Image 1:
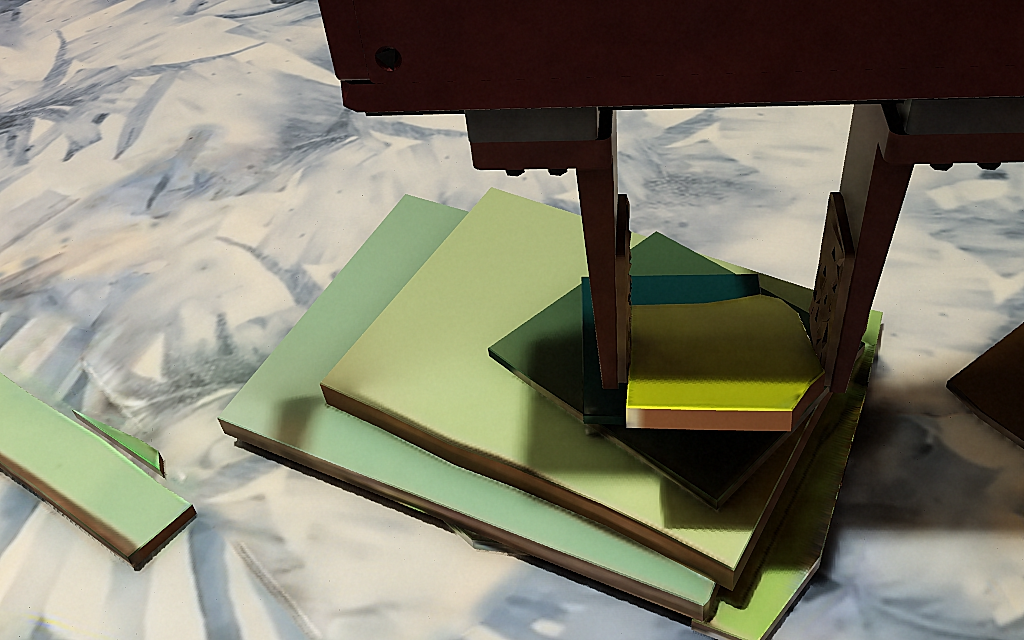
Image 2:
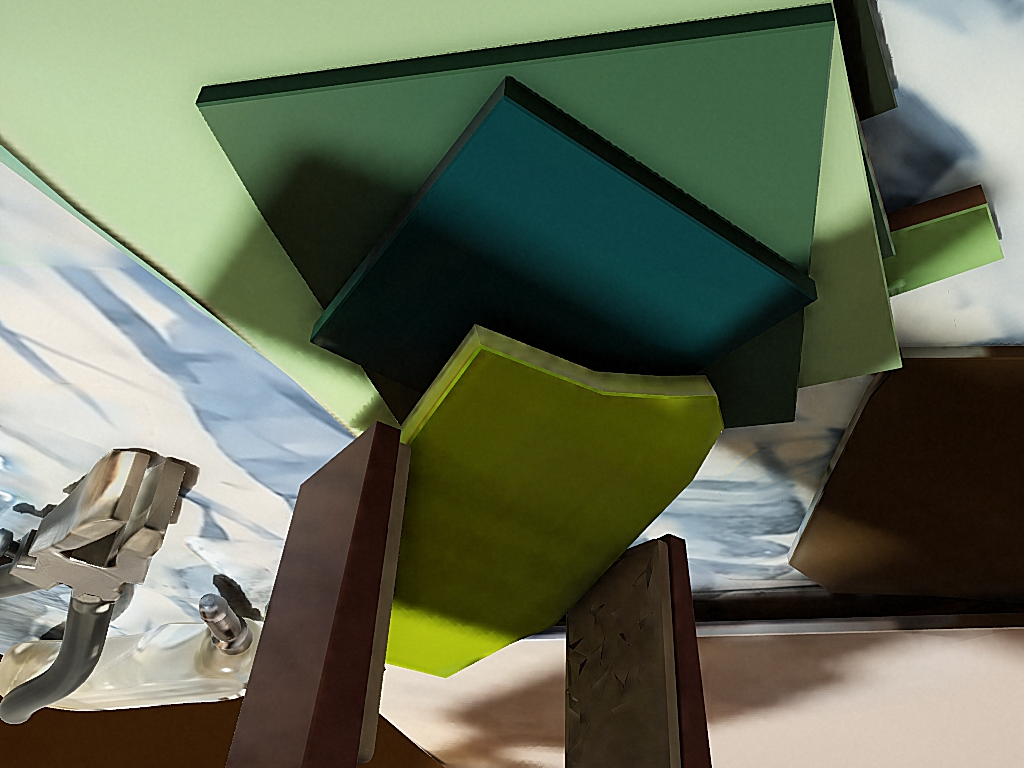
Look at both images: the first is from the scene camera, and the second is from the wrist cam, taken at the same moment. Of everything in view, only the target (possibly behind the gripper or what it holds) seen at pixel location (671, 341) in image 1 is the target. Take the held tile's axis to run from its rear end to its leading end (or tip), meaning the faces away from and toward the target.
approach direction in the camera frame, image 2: [0.07, -0.82, 0.57]
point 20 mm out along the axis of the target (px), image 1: (671, 285)
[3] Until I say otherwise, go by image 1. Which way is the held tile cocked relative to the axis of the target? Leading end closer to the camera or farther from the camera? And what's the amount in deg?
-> closer, 22 degrees
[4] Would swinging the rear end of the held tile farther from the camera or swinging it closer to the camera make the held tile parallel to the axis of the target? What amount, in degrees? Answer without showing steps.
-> closer, 22 degrees
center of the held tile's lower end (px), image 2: (497, 506)
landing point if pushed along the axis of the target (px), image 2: (504, 417)
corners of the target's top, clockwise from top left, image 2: (505, 95), (823, 301), (559, 457), (286, 339)
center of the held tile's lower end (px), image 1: (720, 362)
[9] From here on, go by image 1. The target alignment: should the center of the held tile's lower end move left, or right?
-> left
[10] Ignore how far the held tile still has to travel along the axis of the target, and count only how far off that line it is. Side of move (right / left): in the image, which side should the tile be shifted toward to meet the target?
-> Left
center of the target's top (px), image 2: (537, 321)
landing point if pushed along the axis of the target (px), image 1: (717, 406)
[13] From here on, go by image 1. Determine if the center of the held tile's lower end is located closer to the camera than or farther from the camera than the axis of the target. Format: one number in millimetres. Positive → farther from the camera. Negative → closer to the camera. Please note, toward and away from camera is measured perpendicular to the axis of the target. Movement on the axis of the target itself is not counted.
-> -22.8
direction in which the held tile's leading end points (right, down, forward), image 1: [0.05, 0.93, 0.36]
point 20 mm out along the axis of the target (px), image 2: (530, 445)
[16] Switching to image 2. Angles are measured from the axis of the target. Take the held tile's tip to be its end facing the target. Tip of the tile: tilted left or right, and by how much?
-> Left by 13°
